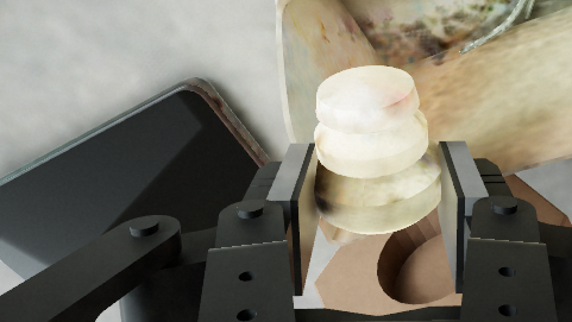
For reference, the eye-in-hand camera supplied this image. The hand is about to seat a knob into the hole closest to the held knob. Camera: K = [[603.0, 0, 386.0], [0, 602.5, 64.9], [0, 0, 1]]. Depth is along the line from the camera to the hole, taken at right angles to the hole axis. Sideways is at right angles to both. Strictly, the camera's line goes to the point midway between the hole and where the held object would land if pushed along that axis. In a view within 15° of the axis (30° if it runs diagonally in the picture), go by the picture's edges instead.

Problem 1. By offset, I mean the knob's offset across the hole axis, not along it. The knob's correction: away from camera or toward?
Away from the camera.

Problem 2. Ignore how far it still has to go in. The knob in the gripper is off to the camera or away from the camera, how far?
To the camera, 21.3 mm.

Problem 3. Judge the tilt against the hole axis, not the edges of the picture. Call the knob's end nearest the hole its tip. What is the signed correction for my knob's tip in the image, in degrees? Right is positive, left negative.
21°

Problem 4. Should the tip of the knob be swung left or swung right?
It should be swung right.

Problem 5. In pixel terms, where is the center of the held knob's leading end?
(379, 199)

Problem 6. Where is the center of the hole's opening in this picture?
(430, 251)

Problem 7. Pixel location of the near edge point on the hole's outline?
(456, 290)

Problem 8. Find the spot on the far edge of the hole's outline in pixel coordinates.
(409, 218)

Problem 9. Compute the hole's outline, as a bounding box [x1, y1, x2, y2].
[377, 205, 487, 304]

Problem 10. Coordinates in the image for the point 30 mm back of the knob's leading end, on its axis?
(367, 103)

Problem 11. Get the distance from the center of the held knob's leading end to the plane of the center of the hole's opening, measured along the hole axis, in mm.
44.8 mm

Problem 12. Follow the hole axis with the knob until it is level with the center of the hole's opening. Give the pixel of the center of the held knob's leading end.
(445, 301)

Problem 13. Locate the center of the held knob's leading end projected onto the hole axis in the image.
(370, 155)

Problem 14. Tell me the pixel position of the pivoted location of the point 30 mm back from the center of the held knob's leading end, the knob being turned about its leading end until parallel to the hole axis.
(325, 117)
